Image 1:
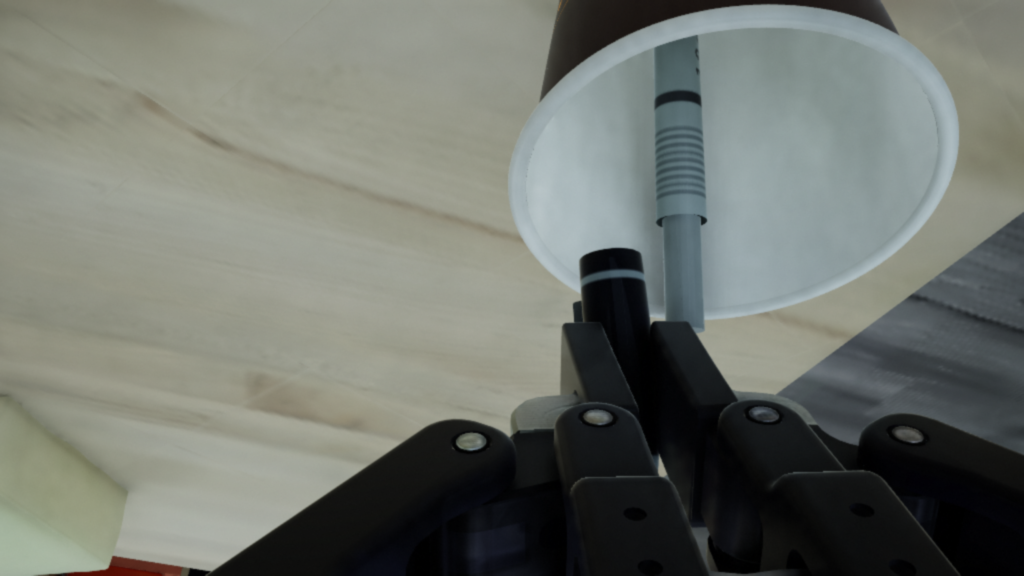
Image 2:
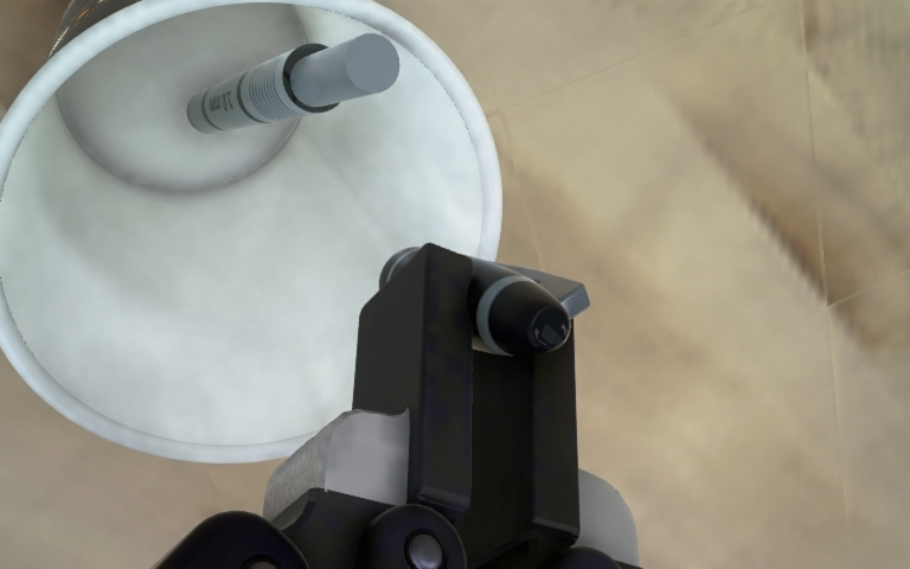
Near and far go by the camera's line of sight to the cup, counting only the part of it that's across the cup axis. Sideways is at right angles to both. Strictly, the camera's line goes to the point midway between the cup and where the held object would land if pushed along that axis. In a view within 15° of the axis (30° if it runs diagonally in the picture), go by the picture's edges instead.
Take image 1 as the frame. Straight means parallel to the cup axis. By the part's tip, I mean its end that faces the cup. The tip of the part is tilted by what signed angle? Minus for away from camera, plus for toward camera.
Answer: +20.9°
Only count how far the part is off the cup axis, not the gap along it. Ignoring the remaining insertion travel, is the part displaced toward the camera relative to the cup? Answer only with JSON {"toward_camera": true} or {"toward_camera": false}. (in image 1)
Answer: {"toward_camera": false}
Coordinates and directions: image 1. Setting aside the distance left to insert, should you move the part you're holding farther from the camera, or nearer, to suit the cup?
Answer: Nearer
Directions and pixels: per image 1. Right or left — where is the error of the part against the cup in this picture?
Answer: Left
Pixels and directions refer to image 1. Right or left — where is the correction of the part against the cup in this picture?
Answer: Right
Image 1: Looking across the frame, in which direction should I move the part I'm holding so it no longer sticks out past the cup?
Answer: To the right.
